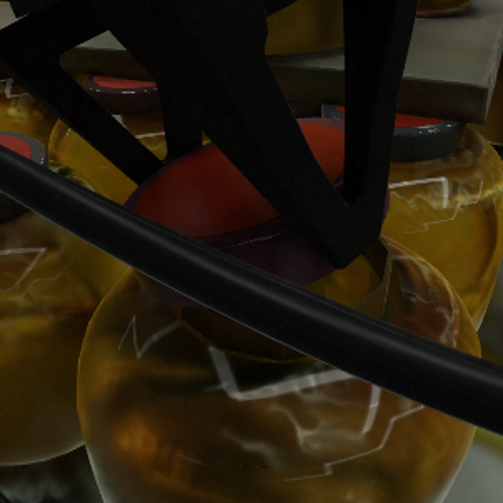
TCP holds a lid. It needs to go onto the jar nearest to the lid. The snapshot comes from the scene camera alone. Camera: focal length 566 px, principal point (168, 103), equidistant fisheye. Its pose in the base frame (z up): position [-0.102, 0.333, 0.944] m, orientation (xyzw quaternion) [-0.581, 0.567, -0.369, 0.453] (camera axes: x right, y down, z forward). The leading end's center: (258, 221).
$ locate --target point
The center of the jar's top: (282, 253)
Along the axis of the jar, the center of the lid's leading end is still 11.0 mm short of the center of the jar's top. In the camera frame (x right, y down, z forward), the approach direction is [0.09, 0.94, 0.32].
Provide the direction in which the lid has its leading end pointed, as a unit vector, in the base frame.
[-0.05, -0.27, -0.96]

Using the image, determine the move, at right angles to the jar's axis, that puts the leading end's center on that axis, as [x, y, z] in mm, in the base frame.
[0.2, -6.6, 0.0]

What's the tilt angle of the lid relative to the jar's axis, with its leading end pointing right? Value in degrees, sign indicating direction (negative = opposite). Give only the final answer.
+16

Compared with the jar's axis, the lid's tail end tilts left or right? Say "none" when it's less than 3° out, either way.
Left

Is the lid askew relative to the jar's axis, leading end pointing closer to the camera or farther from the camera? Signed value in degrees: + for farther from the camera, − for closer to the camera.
-2

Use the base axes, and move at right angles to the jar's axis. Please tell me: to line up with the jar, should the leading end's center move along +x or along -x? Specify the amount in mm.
+x, 0.2 mm

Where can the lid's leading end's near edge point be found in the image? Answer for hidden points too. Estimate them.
(253, 303)

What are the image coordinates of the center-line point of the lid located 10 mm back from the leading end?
(247, 190)

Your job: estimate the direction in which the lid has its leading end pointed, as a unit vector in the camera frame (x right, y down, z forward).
[0.34, 0.91, 0.23]

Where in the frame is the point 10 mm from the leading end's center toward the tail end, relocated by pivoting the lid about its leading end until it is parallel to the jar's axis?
(258, 189)

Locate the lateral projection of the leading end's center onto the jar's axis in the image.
(282, 220)
